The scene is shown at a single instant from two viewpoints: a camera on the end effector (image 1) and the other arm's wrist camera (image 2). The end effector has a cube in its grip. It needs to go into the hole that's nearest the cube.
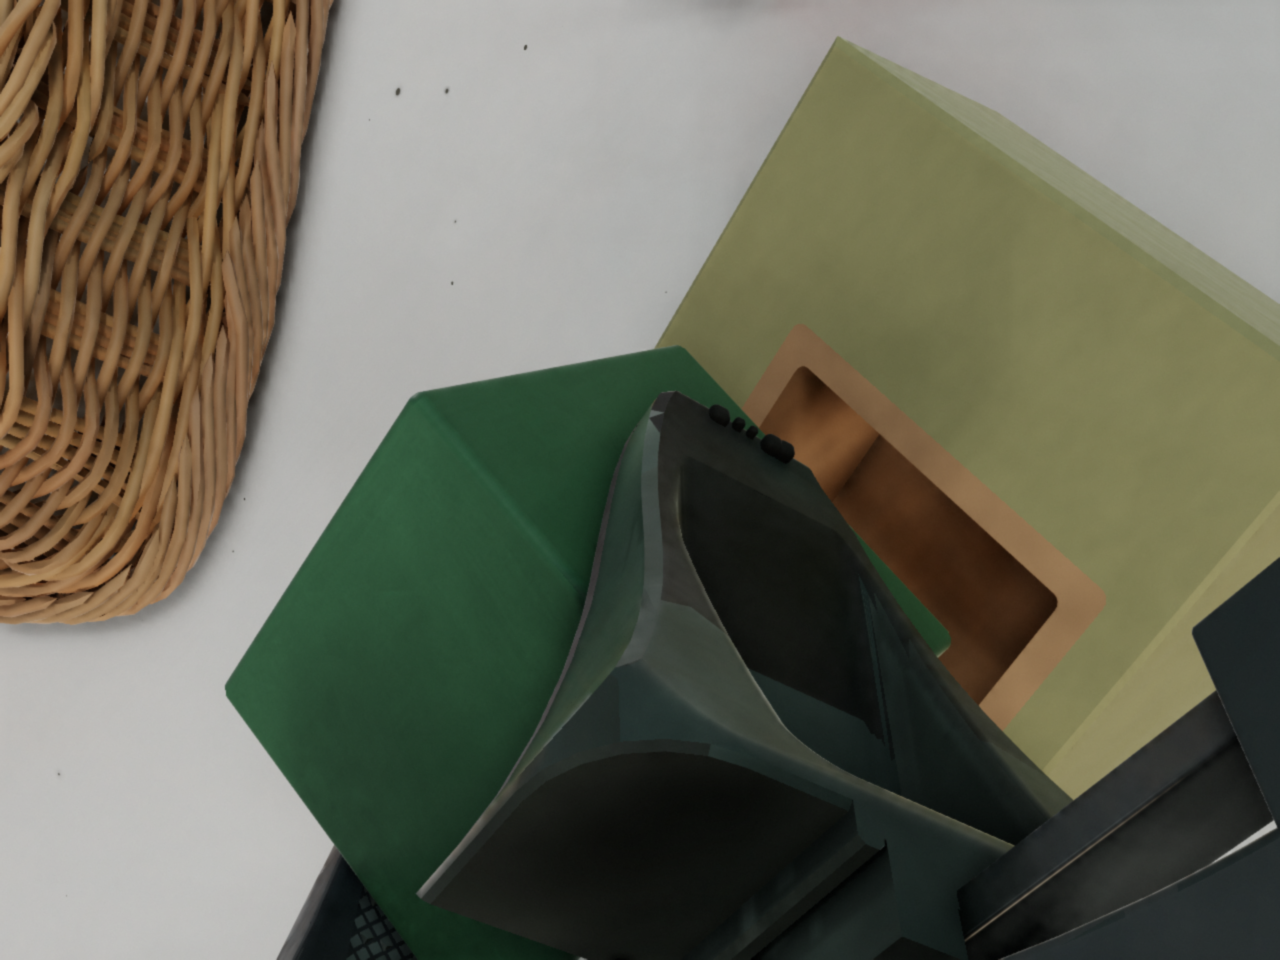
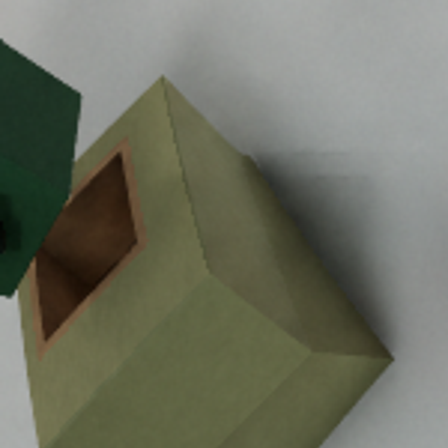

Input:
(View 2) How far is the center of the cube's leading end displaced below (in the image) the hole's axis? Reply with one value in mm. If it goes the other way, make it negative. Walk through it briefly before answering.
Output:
Leading end at [45, 195], hole at [81, 243]
Gap along the axis ≈ 20.5 mm
Pushed straight in, it lands at [87, 233]
Its miss has a component of 12.1 px toward the top of the picture
Scale that way ≈ 2.95 px/mm
Offset = 12.1 / 2.95 = 4.1 mm
Answer: -4.1
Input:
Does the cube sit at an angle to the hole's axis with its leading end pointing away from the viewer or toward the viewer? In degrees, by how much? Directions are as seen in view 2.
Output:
Toward, 11°
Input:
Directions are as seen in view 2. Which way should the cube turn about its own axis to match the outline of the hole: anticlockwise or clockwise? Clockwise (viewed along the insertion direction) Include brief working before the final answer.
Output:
Across its leading end, its midline runs from [16, 245] to [77, 142]
Matched to the hole, that would run from [16, 254] to [78, 134]
So it's rolled about 10° clockwise
Answer: Anticlockwise
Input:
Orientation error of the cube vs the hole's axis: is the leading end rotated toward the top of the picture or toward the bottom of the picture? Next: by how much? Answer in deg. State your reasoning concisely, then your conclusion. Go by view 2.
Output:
Leading end at [45, 195]
10 mm back along its center line: [20, 180]
If it were straight, that would be at [24, 176]
The difference has a component of 5.8 px toward the bottom of the picture
At about 3.09 px/mm, that's 5.8 / 3.09 = 1.9 mm
Its tail end leans asin(1.9 / 10) = 11° that way, so its leading end points toward the top of the picture
Answer: Up, 11°
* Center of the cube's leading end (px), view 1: [700, 609]
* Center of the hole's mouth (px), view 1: [818, 617]
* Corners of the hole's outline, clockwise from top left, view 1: [802, 360], [1061, 601], [835, 884], [629, 629]
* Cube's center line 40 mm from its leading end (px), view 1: [502, 708]
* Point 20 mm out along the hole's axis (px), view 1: [726, 621]
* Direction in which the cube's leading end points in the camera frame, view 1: [0.56, -0.18, 0.81]
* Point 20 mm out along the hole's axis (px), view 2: [39, 207]
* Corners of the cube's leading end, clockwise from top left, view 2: [84, 93], [71, 197], [11, 302], [23, 194]
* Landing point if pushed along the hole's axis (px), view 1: [795, 606]
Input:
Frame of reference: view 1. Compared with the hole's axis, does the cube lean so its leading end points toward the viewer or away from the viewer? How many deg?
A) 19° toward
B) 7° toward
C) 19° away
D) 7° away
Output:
D
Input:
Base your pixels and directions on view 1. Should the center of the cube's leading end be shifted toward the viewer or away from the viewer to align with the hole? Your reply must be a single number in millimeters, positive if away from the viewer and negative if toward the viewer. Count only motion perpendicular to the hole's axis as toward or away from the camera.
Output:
-3.8
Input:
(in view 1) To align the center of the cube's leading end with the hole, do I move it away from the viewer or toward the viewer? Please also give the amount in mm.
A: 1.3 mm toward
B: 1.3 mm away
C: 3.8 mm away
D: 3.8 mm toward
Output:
D
